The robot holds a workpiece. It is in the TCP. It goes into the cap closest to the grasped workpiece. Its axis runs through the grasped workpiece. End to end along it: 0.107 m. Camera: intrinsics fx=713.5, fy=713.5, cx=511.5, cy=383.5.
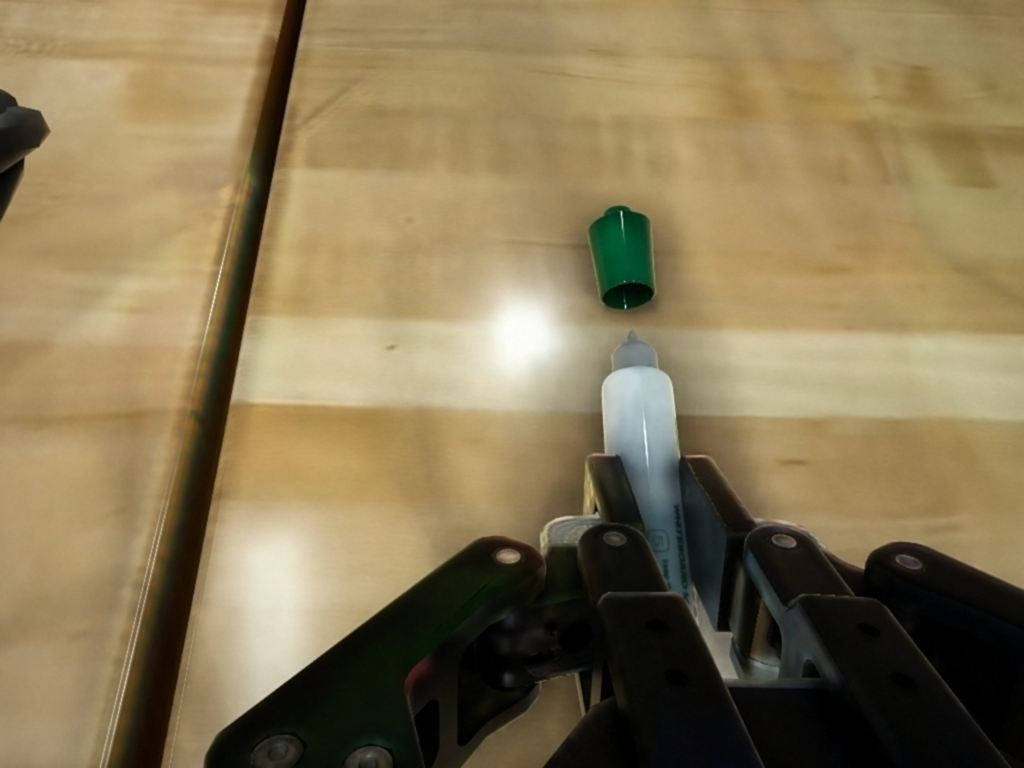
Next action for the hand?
Swing the workpiece's rear end 2° right and 6° away from the camera, pivoting on its leading end. Shift the workpiece 2.2 mm away from the camera. Then slide it straight in.

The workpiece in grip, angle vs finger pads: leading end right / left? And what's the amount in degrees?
0°
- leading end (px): (632, 331)
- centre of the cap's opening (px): (627, 296)
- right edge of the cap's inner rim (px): (653, 292)
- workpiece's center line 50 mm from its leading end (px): (646, 514)
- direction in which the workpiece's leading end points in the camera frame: [0.01, -0.88, 0.48]
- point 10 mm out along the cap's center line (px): (632, 328)
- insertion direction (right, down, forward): [-0.05, -0.92, 0.40]
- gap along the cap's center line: 12.0 mm
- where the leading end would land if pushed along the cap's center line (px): (626, 292)
